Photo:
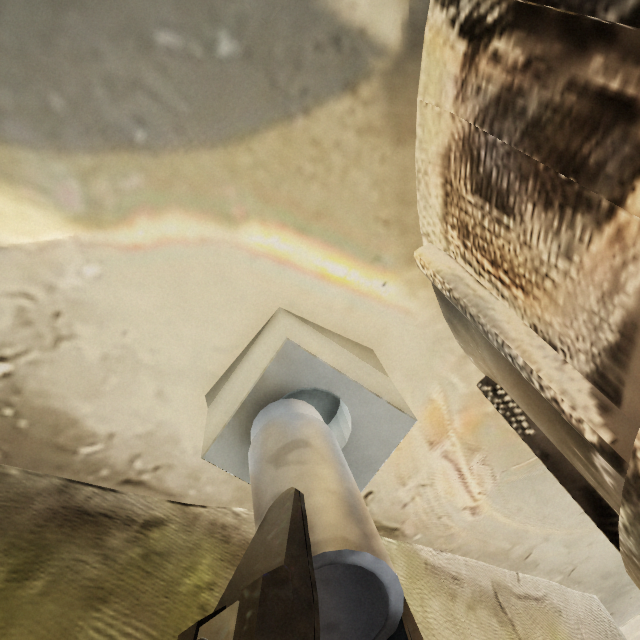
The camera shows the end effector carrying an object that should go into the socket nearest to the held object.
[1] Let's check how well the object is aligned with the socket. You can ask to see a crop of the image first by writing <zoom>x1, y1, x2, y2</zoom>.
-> <zoom>60, 290, 410, 640</zoom>
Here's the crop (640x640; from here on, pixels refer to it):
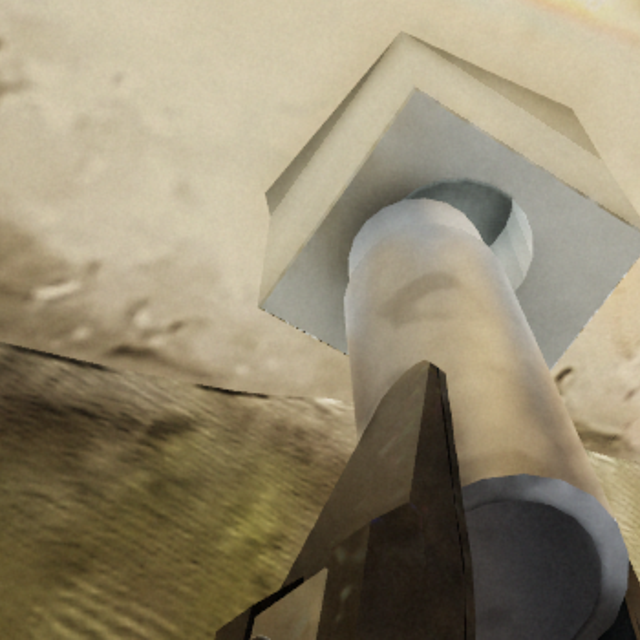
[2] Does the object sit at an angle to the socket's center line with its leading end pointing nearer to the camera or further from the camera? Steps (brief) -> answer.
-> If it were straight, the object would be seen about 28° from end-on
It's seen about 26° from end-on
Its back end leans 28 - 26 = 2° nearer to the camera, so its leading end points further from the camera
Answer: further
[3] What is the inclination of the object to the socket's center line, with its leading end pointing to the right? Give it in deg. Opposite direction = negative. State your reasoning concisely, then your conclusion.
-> Leading end at [416, 262]
50 mm back along its center line: [461, 429]
If it were straight, that would be at [445, 443]
The difference has a component of 18.1 px to the right
At about 7.76 px/mm, that's 18.1 / 7.76 = 2.3 mm
Its back end leans asin(2.3 / 50) = 3° that way, so its leading end points to the left
Answer: -3
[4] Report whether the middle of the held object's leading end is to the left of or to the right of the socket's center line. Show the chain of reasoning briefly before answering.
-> Leading end at [416, 262], socket at [455, 251]
Gap along the axis ≈ 2.8 mm
Pushed straight in, it lands at [415, 254]
Its miss has a component of 39.4 px to the left
Scale that way ≈ 5.6 px/mm
Offset = 39.4 / 5.6 = 7.0 mm
Answer: left
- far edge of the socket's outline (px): [468, 320]
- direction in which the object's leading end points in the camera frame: [-0.17, -0.24, 0.96]
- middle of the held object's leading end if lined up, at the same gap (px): [456, 258]
